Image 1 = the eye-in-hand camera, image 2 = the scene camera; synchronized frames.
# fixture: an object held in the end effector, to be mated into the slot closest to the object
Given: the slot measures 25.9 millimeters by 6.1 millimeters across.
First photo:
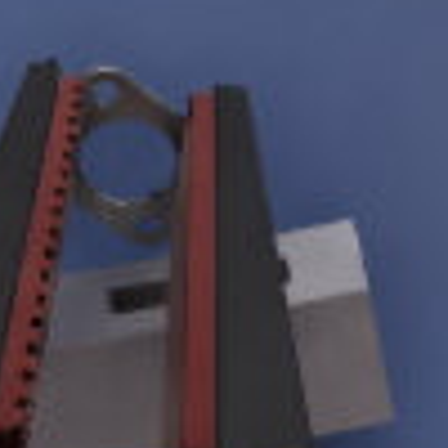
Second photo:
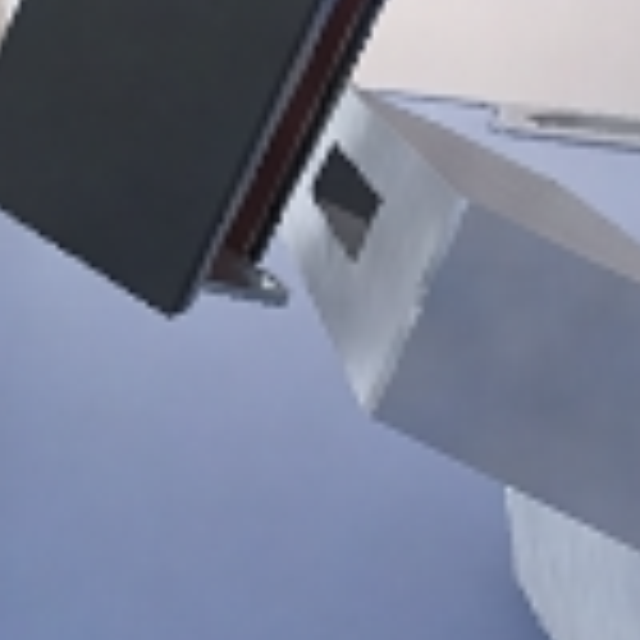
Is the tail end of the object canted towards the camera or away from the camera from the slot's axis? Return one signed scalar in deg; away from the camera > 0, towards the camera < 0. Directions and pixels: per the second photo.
-1.4

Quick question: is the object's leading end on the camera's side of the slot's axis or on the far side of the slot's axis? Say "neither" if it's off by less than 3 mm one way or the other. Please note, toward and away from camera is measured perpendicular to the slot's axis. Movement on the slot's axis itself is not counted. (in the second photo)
camera's side

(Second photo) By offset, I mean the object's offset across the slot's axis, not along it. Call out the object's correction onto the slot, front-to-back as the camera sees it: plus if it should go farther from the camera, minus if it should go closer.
+3.8 mm

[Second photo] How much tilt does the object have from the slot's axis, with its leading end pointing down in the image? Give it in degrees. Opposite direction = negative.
-0.8

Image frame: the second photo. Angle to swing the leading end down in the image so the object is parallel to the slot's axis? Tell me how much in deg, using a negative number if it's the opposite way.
0.8
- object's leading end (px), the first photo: (155, 244)
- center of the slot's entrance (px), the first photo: (197, 286)
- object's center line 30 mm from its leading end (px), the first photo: (98, 69)
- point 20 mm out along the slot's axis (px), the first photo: (164, 171)
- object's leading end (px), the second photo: (288, 297)
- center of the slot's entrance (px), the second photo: (342, 195)
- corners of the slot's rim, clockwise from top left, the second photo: (333, 137), (383, 200), (353, 266), (308, 192)
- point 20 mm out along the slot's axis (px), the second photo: (147, 100)
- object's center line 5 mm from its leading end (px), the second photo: (237, 273)
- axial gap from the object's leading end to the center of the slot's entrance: 1.9 mm
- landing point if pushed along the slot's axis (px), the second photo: (308, 307)
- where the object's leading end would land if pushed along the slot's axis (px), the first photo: (158, 255)

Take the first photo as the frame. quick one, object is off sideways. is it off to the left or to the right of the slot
to the left
